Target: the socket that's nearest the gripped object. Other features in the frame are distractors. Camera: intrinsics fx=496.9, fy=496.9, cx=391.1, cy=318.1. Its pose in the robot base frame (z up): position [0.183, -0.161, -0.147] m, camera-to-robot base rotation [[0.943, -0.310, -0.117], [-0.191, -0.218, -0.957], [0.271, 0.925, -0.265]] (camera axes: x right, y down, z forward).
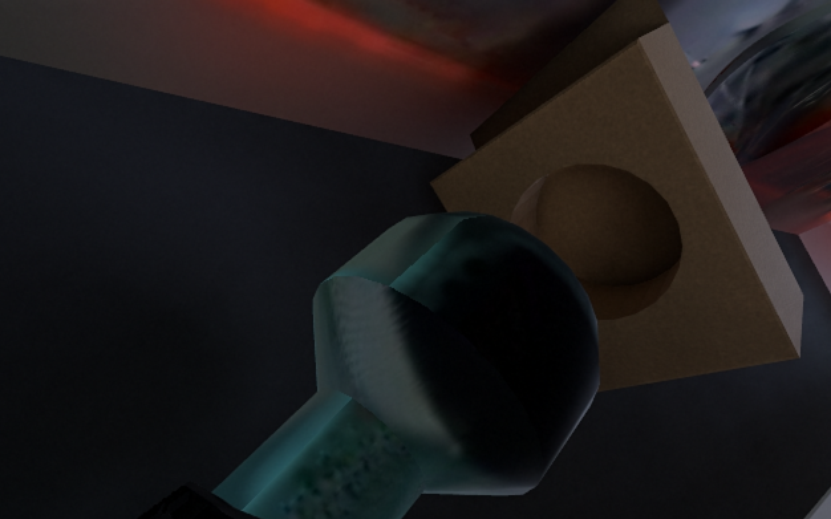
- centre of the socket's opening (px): [586, 247]
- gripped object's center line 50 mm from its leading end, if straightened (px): [404, 403]
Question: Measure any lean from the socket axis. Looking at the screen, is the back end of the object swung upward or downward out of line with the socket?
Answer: downward
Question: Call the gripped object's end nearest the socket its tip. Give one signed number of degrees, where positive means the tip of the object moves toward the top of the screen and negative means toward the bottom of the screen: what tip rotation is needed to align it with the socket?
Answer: -12
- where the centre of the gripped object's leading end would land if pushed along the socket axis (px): [600, 189]
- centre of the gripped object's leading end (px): [495, 304]
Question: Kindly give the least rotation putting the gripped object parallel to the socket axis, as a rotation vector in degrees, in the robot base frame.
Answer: [-7, 2, -11]
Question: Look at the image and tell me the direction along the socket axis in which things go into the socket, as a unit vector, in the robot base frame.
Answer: [0.61, -0.63, -0.48]
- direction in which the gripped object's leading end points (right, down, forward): [0.64, -0.61, 0.47]
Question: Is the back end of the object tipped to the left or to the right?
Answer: left
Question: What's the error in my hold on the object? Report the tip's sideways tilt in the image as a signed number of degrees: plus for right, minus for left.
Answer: 6°
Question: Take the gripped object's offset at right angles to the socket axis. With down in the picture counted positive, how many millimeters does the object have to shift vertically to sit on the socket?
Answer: 29.2 mm
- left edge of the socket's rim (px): [508, 226]
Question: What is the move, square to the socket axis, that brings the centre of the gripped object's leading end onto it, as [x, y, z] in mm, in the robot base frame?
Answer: [-8.6, -21.7, 17.5]
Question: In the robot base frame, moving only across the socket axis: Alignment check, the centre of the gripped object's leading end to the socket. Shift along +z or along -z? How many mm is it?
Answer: +z, 17.5 mm
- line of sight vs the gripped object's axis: 53 degrees
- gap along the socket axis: 108.0 mm
